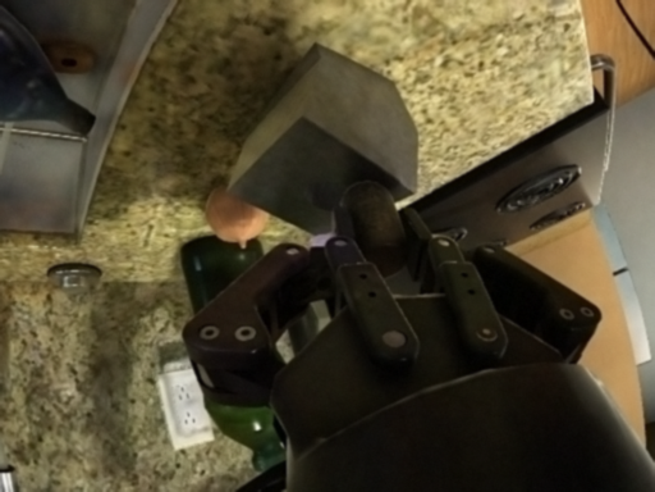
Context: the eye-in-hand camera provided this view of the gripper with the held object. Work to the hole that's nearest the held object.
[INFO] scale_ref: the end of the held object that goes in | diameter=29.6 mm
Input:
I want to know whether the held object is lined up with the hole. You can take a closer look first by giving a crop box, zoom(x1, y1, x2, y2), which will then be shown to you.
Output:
zoom(230, 140, 440, 350)
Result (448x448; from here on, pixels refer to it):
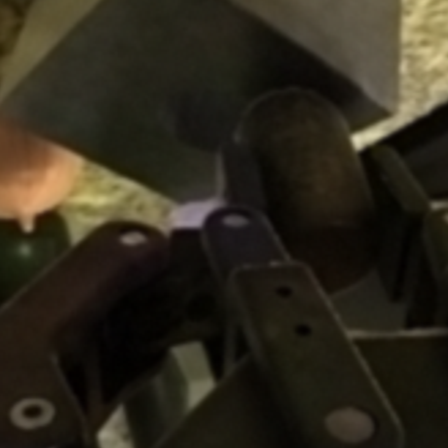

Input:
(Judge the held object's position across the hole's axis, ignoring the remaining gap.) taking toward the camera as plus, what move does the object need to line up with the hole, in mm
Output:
-10.1 mm

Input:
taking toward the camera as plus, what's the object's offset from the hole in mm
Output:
+10.1 mm

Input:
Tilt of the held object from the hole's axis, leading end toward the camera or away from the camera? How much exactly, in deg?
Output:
away, 19.9°

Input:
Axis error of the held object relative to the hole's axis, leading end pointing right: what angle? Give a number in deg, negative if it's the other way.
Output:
-11.9

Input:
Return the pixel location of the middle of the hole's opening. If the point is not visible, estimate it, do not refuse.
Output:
(214, 122)

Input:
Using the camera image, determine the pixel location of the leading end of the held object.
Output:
(288, 127)

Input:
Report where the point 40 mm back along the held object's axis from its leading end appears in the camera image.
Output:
(314, 238)

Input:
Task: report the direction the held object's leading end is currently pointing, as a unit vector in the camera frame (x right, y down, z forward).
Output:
[-0.06, -0.72, 0.69]

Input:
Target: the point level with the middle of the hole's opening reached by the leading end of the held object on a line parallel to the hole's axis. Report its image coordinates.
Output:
(290, 114)

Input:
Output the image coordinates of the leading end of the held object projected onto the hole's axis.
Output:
(212, 135)

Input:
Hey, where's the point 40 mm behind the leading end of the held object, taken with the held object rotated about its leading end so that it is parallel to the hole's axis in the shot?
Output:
(269, 267)

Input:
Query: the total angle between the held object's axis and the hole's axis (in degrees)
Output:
23.1°
